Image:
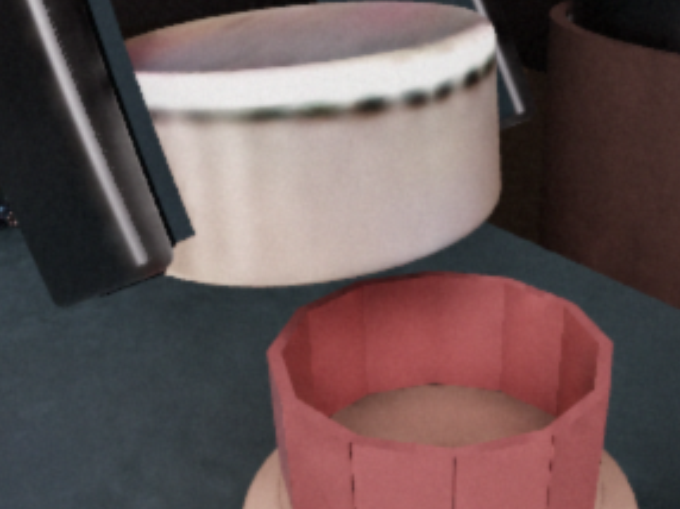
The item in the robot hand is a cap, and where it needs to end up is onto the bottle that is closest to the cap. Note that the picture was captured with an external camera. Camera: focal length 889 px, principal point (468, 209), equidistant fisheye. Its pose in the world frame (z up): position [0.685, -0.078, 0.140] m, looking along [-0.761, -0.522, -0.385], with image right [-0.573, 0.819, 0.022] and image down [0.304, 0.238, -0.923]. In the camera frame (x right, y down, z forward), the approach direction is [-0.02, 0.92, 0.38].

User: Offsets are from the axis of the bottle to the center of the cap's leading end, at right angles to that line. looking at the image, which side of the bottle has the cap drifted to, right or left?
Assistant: left
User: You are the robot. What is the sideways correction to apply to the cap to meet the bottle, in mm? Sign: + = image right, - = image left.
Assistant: +13 mm
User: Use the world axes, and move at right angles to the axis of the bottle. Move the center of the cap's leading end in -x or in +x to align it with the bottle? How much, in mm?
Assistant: 0 mm
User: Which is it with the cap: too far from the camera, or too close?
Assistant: Too far from the camera, 11 mm.
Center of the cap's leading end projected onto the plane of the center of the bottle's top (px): (313, 299)
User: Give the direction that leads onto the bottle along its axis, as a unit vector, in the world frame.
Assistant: [0.00, 0.00, -1.00]
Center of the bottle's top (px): (441, 349)
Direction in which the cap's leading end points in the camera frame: [0.05, 0.93, 0.36]
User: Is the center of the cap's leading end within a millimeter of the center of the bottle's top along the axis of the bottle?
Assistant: No
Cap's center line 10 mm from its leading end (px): (298, 115)
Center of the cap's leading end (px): (308, 206)
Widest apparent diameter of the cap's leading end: 384 px
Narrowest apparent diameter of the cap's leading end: 137 px
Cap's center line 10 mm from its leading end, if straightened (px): (304, 116)
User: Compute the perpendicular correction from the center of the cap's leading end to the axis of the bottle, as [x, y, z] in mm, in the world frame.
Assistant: [-0.4, 17.5, 0.0]
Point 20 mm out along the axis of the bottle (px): (443, 161)
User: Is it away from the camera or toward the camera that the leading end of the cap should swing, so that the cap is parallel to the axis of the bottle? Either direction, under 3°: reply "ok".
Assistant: ok
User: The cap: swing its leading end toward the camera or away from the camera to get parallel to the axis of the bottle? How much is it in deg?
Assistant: Away, 2°
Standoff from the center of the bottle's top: 11 mm
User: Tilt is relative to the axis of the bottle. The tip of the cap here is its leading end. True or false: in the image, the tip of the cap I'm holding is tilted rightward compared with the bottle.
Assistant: True
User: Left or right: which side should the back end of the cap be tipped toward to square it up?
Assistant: Right
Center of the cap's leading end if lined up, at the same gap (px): (442, 248)
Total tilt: 4°
